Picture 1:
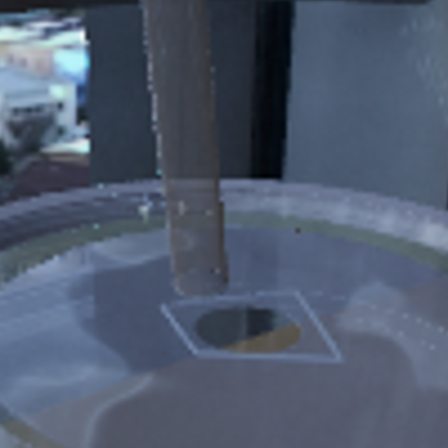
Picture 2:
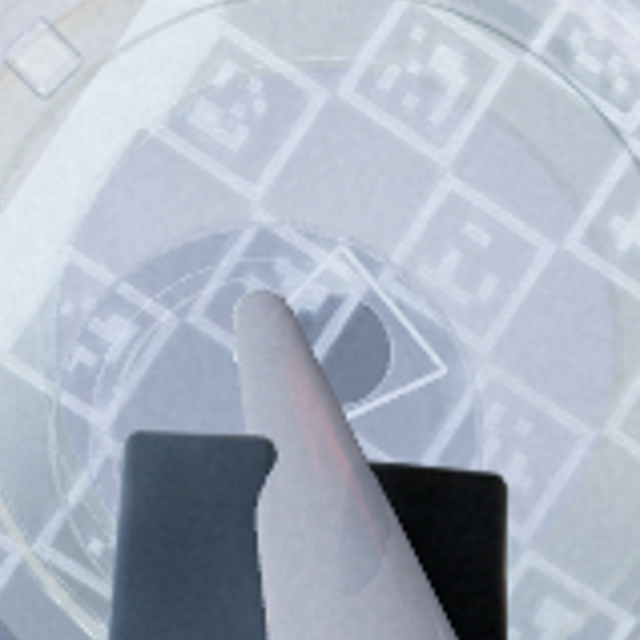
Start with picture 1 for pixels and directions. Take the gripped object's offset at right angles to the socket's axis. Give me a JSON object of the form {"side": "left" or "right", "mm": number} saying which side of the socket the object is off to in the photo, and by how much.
{"side": "left", "mm": 6.6}
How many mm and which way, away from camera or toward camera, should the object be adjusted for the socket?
5.6 mm toward the camera.
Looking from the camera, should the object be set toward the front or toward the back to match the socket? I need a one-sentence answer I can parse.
It should be set toward the front.
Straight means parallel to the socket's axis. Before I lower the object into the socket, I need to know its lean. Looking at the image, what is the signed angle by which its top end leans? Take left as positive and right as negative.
5°
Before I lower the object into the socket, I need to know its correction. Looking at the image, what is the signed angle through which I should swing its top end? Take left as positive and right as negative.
-5°
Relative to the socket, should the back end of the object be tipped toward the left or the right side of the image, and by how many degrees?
Toward the right side, 5 degrees
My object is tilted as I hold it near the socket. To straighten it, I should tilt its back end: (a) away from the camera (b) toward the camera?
a
